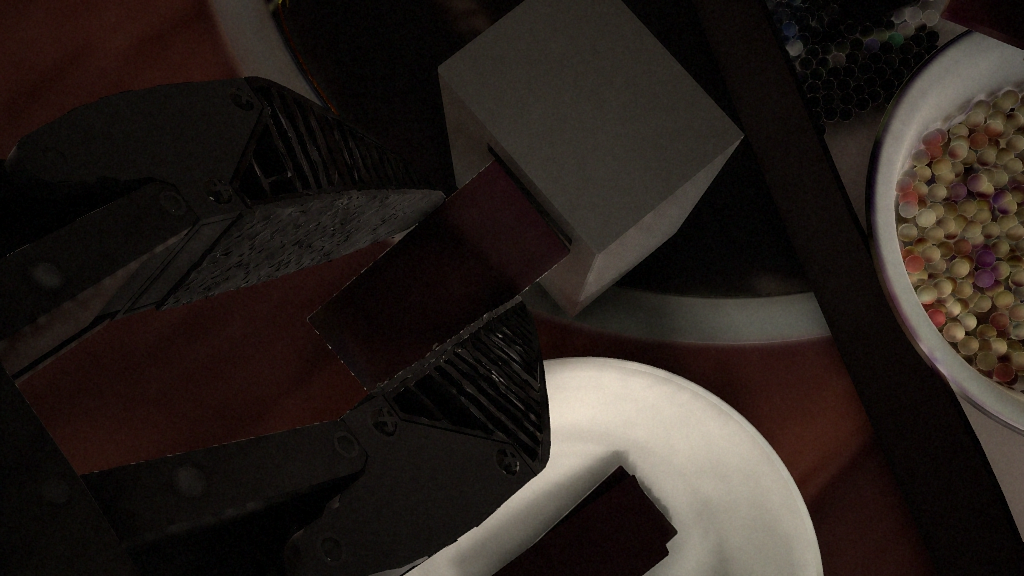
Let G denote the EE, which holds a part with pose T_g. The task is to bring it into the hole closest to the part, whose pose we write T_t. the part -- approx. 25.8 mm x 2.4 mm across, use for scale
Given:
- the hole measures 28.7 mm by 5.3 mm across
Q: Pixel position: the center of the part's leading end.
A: (534, 205)

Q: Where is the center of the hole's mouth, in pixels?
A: (529, 194)

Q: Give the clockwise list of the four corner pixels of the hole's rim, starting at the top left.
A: (487, 141), (572, 240), (570, 246), (487, 149)

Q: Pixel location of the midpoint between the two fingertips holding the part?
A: (470, 259)

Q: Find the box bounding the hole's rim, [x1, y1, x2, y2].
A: [487, 141, 572, 246]

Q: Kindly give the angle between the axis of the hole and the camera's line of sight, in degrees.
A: 78

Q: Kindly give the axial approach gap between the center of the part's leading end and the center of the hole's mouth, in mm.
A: 2

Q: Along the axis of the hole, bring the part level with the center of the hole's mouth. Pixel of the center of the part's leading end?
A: (540, 200)

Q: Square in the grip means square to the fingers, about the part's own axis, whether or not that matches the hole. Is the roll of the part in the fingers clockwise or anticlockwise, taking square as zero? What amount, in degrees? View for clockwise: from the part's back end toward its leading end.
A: 11 degrees clockwise

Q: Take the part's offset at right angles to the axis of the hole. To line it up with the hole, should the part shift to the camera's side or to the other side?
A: the other side

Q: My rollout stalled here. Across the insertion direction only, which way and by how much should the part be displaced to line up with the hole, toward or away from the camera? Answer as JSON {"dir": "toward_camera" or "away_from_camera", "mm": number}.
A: {"dir": "away_from_camera", "mm": 5}

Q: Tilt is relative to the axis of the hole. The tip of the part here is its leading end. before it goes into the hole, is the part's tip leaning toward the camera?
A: yes

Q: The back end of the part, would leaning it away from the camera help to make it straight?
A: No

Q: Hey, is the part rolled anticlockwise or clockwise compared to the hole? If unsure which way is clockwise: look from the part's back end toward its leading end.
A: clockwise

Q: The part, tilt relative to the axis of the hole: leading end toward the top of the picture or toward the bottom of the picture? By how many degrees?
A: 1 degree up

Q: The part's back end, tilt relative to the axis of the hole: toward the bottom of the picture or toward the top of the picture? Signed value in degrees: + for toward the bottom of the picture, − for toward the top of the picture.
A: 1
